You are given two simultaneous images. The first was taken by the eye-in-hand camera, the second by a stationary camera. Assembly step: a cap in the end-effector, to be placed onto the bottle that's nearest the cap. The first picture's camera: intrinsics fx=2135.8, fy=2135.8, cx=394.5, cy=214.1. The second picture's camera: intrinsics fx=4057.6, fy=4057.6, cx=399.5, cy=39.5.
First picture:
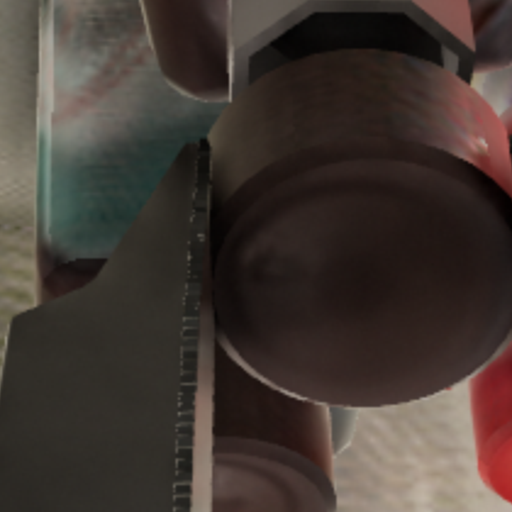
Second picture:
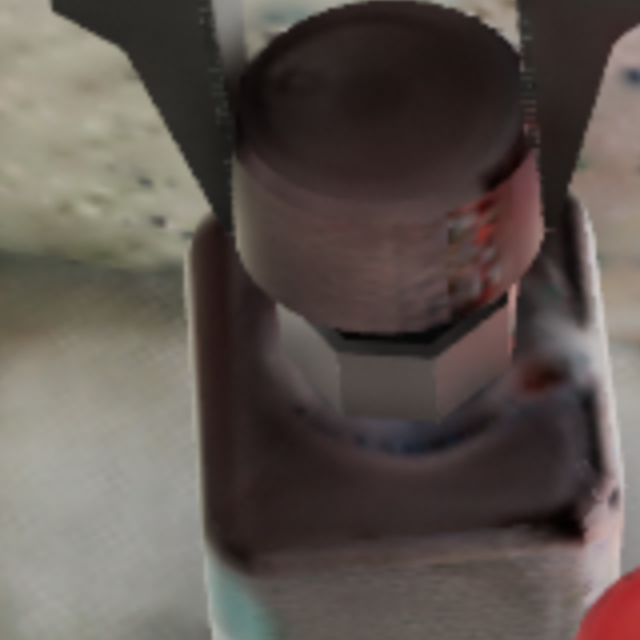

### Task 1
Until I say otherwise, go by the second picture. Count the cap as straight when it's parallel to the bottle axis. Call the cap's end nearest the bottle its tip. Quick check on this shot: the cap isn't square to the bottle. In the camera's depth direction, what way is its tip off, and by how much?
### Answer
Toward the camera, 14°
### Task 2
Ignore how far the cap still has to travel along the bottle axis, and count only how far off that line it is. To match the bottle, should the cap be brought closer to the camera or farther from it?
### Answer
Farther
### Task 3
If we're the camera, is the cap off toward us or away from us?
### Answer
toward us
